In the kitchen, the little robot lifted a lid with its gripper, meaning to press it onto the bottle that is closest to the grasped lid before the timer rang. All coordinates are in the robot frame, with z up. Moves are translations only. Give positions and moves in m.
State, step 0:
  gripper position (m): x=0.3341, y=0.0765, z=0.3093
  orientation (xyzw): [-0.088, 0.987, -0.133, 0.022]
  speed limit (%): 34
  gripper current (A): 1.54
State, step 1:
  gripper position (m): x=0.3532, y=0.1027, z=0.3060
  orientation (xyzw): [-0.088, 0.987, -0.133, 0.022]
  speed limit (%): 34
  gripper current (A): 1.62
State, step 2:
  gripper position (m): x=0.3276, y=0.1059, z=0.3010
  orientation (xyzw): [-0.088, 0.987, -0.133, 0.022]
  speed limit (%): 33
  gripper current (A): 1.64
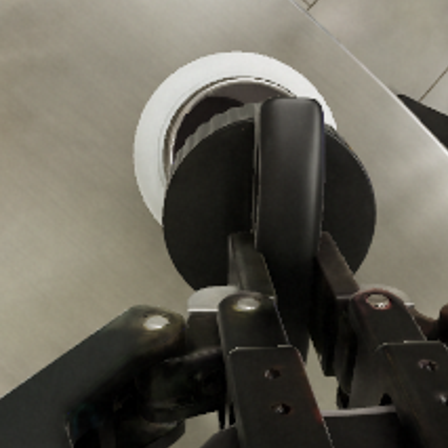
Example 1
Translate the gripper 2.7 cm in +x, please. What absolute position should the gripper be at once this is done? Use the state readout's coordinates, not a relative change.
x=0.3546, y=0.1059, z=0.3010
